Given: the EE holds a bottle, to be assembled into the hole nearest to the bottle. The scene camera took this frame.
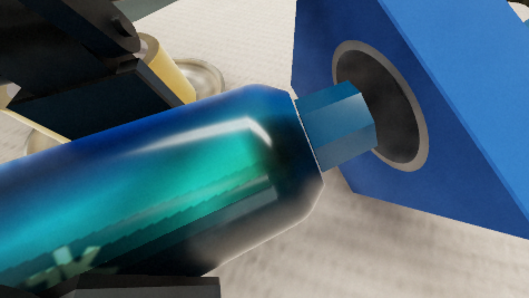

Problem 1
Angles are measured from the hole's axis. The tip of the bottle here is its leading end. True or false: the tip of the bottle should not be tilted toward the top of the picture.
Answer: False

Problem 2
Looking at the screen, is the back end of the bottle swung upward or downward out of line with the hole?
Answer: upward

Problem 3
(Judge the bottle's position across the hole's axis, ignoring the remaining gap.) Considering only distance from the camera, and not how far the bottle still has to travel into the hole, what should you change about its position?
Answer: Move it farther from the camera

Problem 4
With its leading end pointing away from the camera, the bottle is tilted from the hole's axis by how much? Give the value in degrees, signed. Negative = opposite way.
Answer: -8

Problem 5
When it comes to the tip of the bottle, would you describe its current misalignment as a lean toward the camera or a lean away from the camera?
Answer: Toward

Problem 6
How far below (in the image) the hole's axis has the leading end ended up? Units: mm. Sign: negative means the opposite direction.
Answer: -0.3
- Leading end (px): [359, 114]
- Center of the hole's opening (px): [370, 109]
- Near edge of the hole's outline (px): [402, 90]
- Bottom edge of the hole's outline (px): [402, 163]
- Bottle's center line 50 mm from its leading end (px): [183, 189]
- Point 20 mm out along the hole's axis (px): [321, 138]
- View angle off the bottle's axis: 74 degrees
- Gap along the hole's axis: 6.8 mm
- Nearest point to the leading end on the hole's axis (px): [355, 118]
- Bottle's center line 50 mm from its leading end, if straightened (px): [180, 221]
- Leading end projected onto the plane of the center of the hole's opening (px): [375, 105]
